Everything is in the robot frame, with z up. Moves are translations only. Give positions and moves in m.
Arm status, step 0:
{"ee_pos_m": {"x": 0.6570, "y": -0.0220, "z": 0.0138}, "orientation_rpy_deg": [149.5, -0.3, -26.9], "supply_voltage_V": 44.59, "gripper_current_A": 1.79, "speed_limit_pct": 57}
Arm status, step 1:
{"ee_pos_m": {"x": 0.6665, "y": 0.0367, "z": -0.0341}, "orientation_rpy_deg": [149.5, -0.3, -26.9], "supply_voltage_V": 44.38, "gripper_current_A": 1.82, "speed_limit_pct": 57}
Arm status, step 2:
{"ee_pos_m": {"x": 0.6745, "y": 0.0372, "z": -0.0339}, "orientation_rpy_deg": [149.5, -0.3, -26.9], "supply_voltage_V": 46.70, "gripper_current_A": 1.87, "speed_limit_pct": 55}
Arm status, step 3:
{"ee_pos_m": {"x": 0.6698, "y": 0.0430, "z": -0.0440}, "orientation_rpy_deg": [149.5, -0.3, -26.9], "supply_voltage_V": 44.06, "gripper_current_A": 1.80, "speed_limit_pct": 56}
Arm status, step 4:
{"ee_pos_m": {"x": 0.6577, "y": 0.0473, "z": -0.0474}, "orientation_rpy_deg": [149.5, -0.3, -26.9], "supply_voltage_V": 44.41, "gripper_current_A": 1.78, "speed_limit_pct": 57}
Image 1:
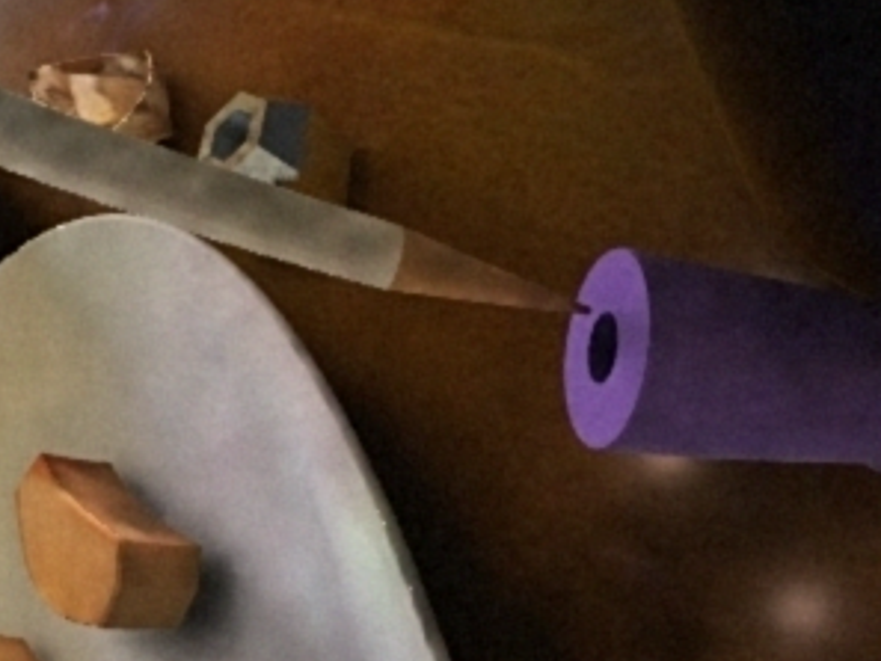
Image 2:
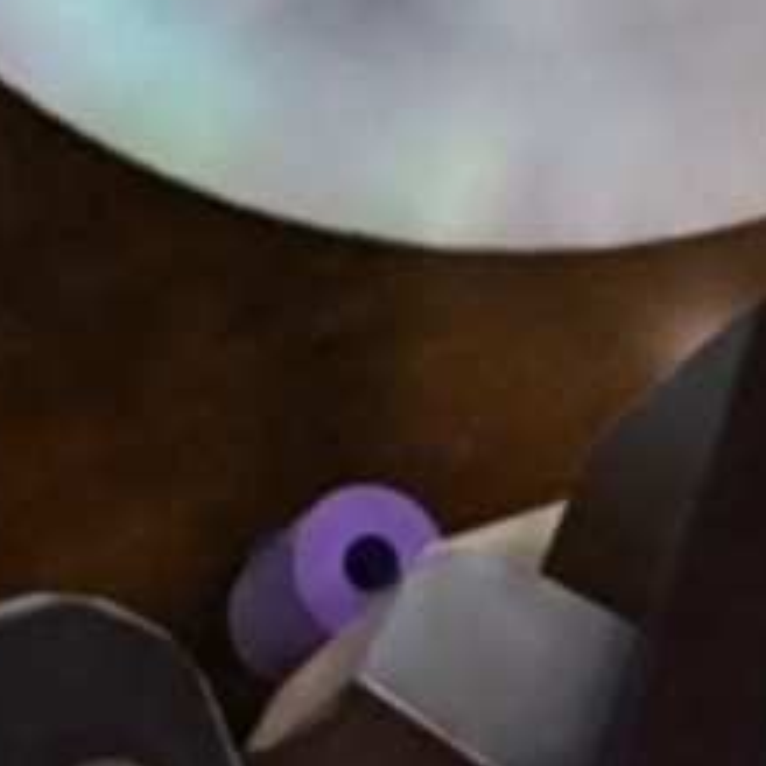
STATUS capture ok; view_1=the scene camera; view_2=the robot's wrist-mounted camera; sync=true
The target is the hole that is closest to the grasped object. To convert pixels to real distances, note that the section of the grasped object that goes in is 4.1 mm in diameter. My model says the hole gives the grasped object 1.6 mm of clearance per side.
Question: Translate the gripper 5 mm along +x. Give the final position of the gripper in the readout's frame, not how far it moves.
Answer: {"x": 0.6627, "y": 0.0473, "z": -0.0474}
